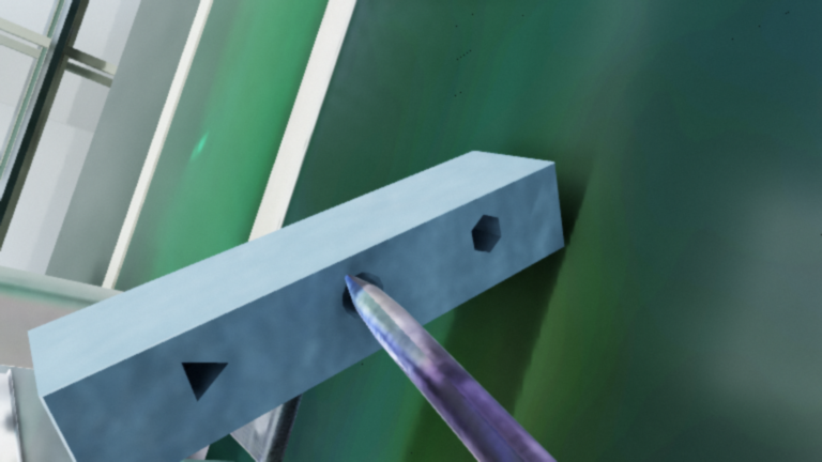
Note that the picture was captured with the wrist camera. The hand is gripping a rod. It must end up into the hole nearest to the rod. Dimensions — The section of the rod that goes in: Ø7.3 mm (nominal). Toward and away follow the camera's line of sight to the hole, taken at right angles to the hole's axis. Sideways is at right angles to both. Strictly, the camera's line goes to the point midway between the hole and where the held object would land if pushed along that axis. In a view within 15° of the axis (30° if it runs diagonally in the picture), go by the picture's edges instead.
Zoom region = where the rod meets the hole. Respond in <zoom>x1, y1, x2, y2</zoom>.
<zoom>260, 200, 430, 370</zoom>
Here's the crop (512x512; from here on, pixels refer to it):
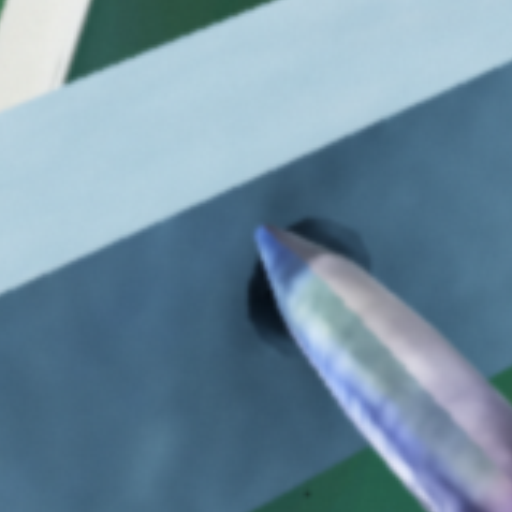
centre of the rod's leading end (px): [266, 234]
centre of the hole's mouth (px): [311, 287]
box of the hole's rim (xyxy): [248, 217, 371, 356]
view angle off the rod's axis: 32°
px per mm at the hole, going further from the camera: 9.5
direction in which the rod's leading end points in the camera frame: [-0.45, -0.33, 0.83]
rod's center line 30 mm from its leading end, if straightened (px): [477, 348]
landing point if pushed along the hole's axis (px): [252, 226]
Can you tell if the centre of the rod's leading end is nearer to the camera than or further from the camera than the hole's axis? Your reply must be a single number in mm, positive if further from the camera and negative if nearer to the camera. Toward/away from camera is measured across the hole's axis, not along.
-8.3
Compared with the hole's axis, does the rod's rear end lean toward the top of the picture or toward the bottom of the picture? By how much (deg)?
down, 10°
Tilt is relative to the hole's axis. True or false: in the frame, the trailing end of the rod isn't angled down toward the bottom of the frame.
False
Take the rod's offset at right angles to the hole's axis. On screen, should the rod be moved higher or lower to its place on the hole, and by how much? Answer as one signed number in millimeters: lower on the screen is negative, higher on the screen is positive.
-2.1 mm
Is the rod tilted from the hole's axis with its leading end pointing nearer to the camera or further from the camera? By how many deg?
further, 2°
